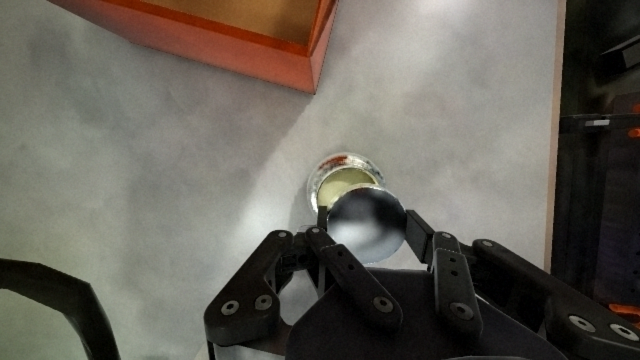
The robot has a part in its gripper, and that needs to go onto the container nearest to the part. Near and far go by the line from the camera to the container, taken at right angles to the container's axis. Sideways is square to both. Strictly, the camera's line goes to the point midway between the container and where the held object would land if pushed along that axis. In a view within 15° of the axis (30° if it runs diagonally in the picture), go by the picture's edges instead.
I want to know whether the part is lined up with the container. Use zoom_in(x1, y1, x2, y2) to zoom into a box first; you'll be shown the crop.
zoom_in(270, 130, 430, 290)
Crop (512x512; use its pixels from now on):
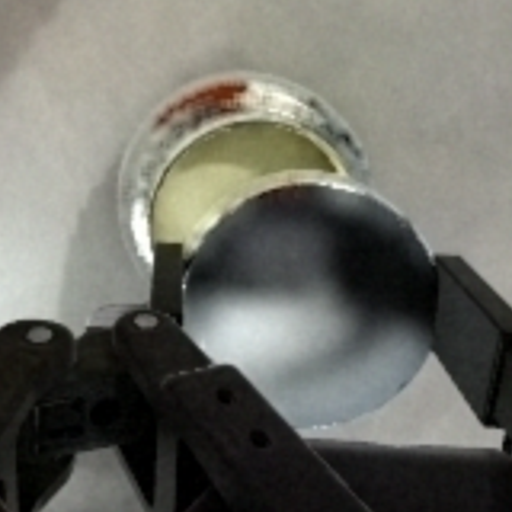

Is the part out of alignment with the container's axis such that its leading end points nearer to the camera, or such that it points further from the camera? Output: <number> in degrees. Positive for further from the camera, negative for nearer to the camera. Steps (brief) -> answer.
Leading end at (299, 289)
10 mm back along its center line: (306, 305)
If it were straight, that would be at (307, 305)
The difference has a component of 0.1 px further from the camera
At about 3.91 px/mm, that's 0.1 / 3.91 = 0.0 mm
Its rear end leans asin(0.0 / 10) = 0° that way
Final answer: 0

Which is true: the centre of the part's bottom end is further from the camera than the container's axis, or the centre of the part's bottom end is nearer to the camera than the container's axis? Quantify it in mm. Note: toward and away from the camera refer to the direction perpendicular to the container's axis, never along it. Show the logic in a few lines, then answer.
Leading end at (299, 289), container at (256, 227)
Gap along the axis ≈ 11.4 mm
Pushed straight on, it lands at (290, 274)
Its miss has a component of 57.6 px further from the camera
Scale that way ≈ 3.53 px/mm
Offset = 57.6 / 3.53 = 16.3 mm
Final answer: further, 16.3 mm

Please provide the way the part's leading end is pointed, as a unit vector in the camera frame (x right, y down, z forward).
[0.03, -0.18, 0.98]

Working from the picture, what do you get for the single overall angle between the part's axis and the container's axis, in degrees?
1°
